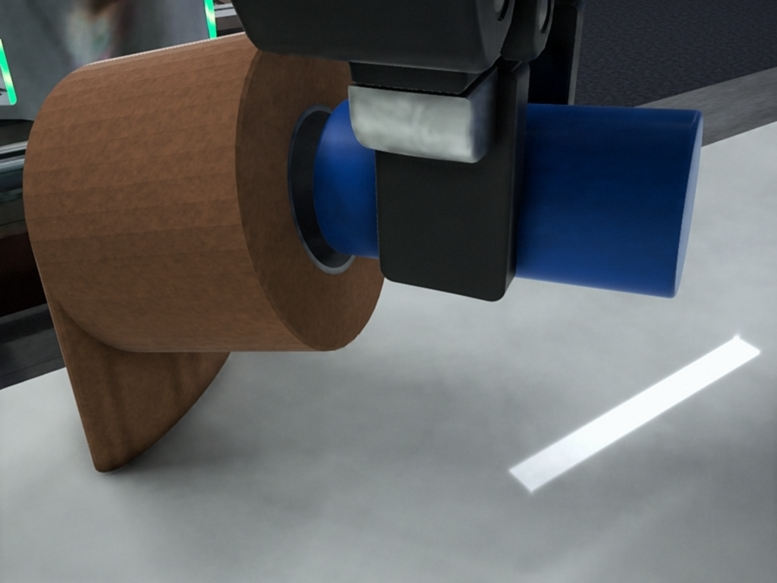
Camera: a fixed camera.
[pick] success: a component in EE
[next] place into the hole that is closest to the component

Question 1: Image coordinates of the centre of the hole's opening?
[330, 190]
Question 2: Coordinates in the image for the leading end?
[351, 176]
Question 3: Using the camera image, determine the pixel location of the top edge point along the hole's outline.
[321, 110]
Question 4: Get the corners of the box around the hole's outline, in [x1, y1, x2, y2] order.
[290, 110, 363, 267]
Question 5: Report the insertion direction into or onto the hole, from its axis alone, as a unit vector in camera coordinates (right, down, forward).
[-0.92, 0.04, 0.38]
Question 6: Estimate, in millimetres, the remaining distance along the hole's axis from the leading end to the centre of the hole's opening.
5.4 mm
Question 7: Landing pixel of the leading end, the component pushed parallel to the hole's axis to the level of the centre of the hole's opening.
[325, 179]
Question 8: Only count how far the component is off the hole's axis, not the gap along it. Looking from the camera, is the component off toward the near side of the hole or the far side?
Near side
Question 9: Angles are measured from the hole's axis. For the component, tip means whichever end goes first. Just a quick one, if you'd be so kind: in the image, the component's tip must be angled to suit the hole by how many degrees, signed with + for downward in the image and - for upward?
+10°
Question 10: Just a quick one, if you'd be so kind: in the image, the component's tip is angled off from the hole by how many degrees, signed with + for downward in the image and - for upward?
-10°
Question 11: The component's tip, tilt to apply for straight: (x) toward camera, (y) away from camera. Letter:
x
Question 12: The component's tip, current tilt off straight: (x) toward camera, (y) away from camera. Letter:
y
